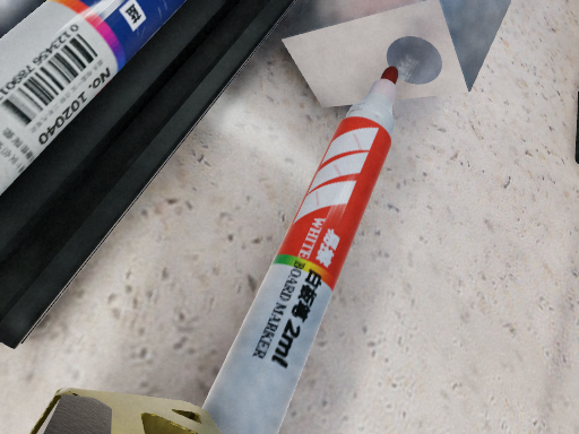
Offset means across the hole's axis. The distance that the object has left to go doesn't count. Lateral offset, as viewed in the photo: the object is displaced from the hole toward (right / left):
Left
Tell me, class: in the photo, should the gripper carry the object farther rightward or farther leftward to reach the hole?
It should carry it farther rightward.
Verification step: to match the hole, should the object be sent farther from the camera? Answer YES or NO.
NO
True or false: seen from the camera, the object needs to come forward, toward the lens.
True
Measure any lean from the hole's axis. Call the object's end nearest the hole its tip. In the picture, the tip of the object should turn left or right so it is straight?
right
